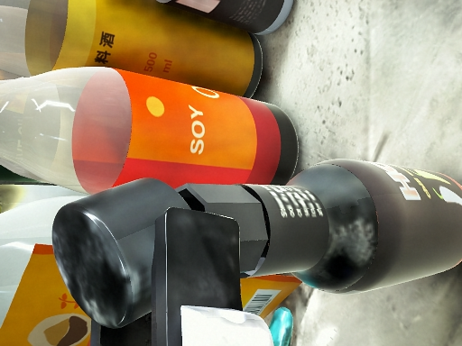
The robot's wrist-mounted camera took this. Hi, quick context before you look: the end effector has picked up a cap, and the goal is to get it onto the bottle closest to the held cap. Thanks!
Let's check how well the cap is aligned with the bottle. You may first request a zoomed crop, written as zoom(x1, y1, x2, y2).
zoom(10, 90, 250, 330)
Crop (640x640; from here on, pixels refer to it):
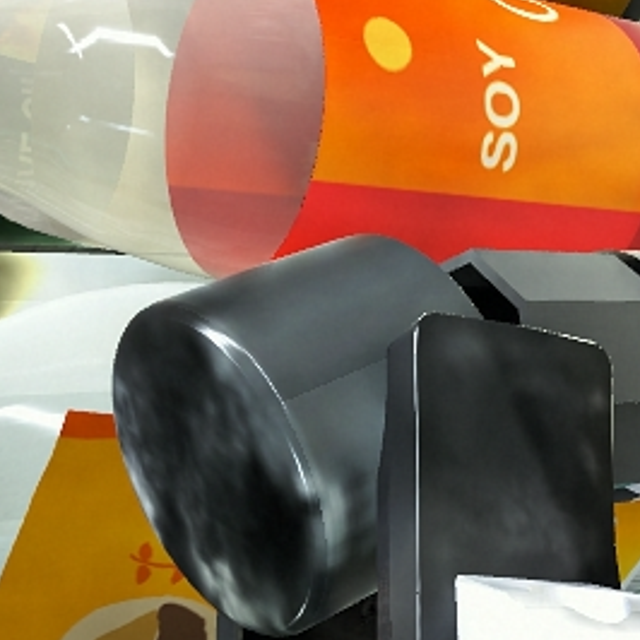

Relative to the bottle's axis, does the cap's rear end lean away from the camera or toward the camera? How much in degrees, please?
Toward, 4 deg

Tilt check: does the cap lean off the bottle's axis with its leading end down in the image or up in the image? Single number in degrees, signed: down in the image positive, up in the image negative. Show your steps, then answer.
Leading end at (407, 385)
20 mm back along its center line: (245, 459)
If it were straight, that would be at (228, 392)
The difference has a component of 67.5 px down in the image
At about 10.74 px/mm, that's 67.5 / 10.74 = 6.3 mm
Its rear end leans asin(6.3 / 20) = 18° that way, so its leading end points up in the image
=> -18

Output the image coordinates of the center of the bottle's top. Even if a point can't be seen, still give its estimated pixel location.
(459, 381)

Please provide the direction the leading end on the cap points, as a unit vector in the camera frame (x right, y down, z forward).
[0.66, -0.26, 0.71]

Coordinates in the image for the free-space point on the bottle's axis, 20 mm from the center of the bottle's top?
(291, 388)

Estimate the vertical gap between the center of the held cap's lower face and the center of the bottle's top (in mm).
6.4 mm

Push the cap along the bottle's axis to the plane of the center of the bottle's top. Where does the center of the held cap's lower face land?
(457, 382)
